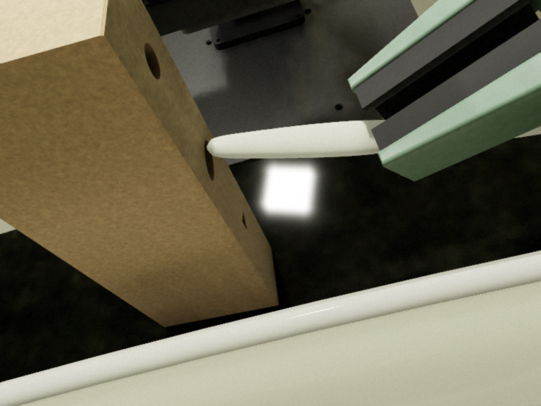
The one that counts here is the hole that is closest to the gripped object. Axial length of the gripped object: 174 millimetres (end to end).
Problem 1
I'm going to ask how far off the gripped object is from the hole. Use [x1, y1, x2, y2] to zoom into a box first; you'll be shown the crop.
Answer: [160, 60, 360, 260]
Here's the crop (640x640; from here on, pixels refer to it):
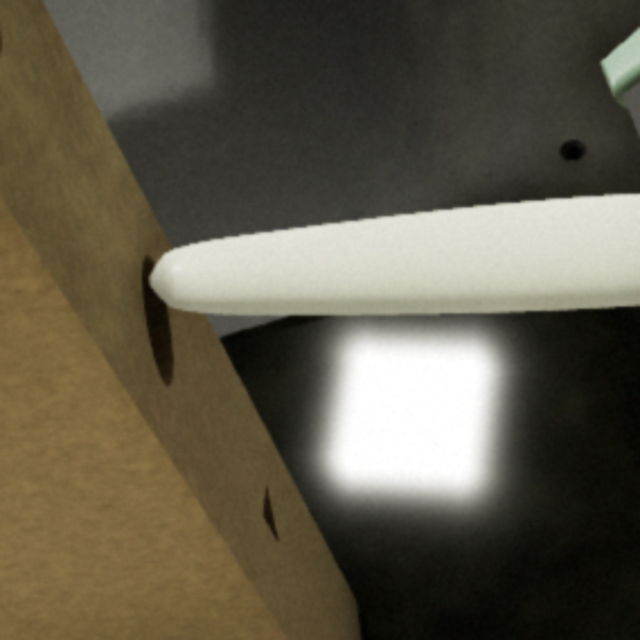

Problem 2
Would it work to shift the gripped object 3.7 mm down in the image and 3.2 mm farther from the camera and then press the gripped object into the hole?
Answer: No. Tilt the gripped object's tail end 9° up in the image and 17° closer to the camera, pivoting on its leading end. Then make that move, and push it straight in.
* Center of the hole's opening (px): (157, 319)
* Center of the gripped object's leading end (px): (150, 281)
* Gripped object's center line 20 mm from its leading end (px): (357, 267)
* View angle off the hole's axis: 77°

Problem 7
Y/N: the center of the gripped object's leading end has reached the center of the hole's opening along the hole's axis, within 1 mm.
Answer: Yes
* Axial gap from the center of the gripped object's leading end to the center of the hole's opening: 1.0 mm
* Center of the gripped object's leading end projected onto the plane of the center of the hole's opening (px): (140, 283)
